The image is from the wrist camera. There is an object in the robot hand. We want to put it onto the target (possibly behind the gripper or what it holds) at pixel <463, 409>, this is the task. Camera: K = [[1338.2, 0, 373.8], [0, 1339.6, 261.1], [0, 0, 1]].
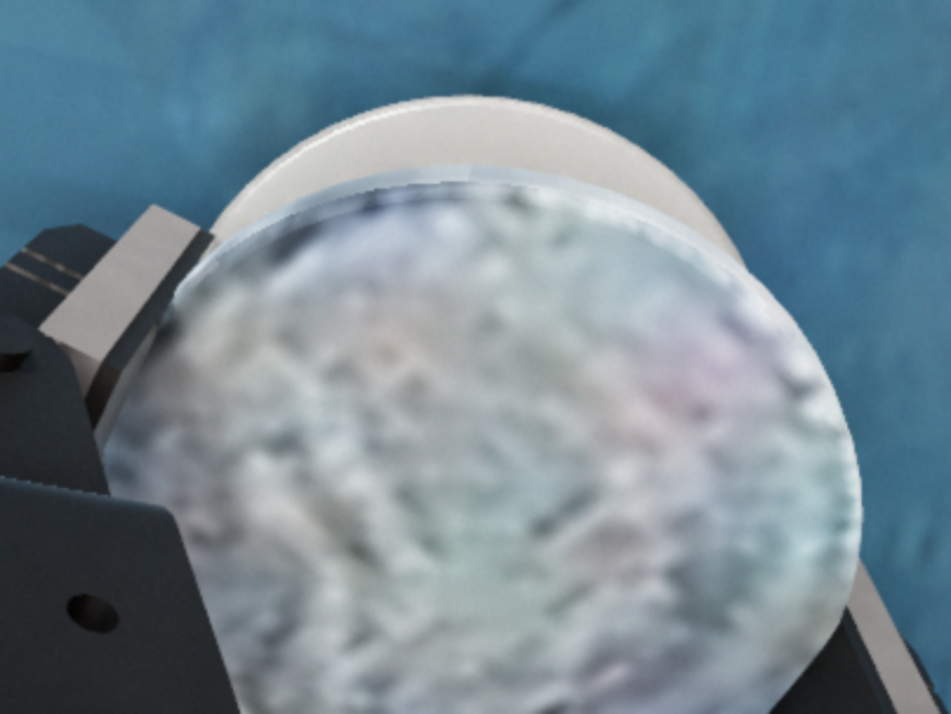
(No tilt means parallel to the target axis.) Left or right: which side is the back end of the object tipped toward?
Left
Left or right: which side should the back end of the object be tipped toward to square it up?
Right
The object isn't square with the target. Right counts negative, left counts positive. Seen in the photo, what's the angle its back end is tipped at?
5°
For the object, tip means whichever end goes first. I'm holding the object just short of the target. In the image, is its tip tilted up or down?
Up
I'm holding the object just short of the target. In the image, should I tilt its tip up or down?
Down
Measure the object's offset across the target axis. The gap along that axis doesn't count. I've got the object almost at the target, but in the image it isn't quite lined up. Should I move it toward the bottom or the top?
top
